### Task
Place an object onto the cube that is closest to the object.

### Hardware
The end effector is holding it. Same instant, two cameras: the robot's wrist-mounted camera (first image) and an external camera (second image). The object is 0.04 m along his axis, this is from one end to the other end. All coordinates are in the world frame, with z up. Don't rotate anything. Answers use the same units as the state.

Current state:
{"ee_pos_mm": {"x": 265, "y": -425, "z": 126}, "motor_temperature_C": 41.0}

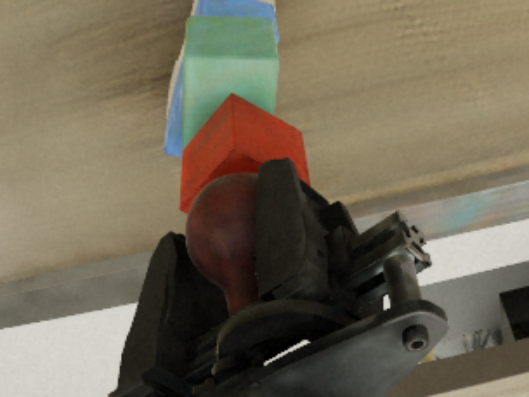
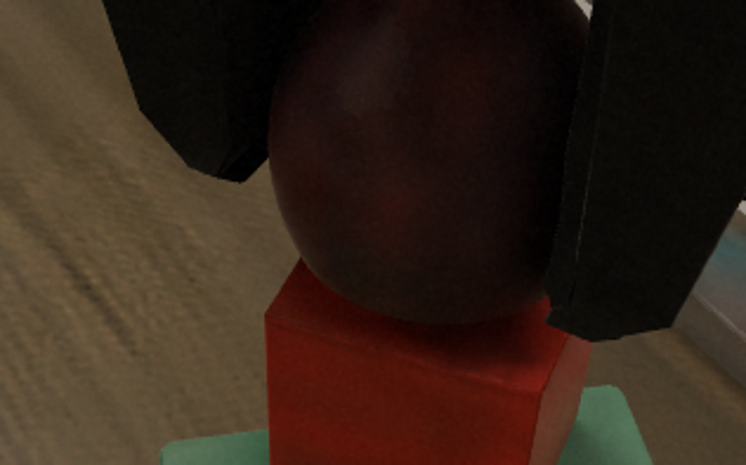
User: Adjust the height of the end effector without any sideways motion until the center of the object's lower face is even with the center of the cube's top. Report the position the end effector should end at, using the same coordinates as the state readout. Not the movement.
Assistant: {"x": 265, "y": -425, "z": 121}
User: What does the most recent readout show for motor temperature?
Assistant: 41.0 C
